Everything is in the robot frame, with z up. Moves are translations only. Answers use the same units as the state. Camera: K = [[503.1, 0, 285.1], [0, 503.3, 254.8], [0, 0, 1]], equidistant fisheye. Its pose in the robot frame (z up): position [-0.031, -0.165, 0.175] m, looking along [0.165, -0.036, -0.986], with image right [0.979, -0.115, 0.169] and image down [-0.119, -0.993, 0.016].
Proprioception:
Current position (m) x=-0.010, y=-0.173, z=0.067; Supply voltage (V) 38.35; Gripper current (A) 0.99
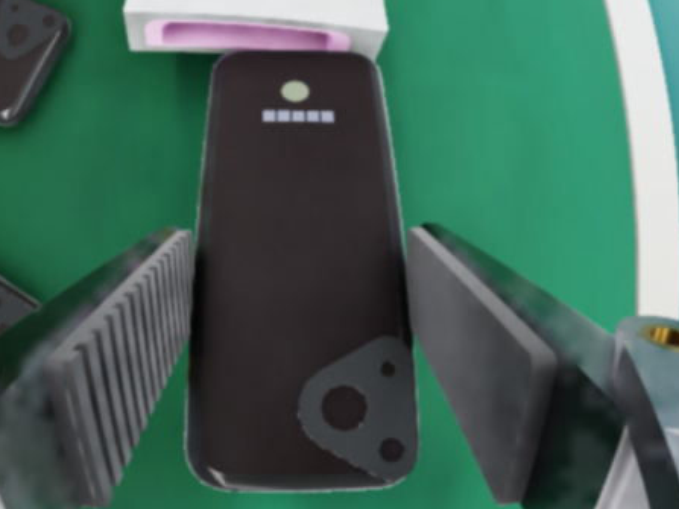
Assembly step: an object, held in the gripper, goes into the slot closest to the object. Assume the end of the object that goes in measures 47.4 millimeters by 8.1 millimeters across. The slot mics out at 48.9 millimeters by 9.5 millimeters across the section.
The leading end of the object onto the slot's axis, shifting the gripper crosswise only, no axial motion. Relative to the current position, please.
x=-0.014, y=0.004, z=0.003
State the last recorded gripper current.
0.99 A
